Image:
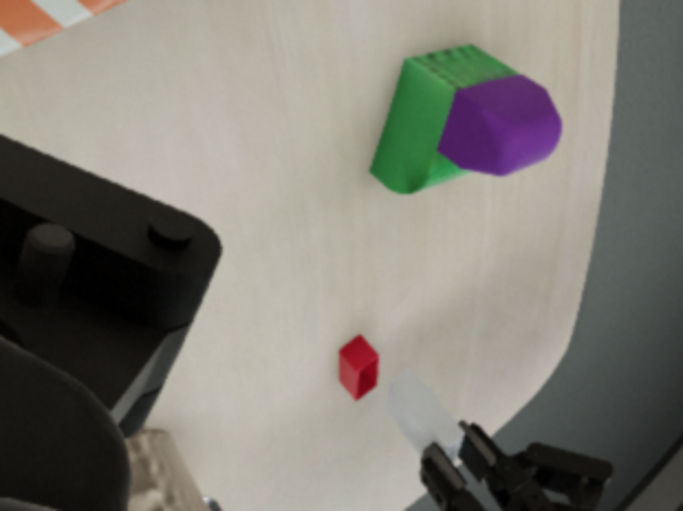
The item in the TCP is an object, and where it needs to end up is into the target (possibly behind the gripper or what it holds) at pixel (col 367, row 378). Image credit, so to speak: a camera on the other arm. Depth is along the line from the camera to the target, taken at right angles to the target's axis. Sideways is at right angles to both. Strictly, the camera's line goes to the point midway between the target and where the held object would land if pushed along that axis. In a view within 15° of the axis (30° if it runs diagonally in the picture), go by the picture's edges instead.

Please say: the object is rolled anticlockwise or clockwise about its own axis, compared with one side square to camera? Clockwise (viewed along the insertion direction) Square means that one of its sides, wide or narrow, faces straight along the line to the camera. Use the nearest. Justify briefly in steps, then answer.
Across its leading end, its midline runs from [387, 395] to [405, 381]
Square to the camera, that would run from [387, 397] to [405, 379]
So it's rolled about 24° clockwise
Answer: clockwise

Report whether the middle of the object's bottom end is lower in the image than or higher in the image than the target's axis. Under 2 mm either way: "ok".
higher

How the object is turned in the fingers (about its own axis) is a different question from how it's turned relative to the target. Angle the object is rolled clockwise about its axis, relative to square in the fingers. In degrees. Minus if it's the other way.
-2

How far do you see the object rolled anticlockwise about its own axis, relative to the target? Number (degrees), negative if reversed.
-3
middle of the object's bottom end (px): [396, 388]
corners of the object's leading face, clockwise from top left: [389, 380], [408, 365], [402, 396], [384, 410]
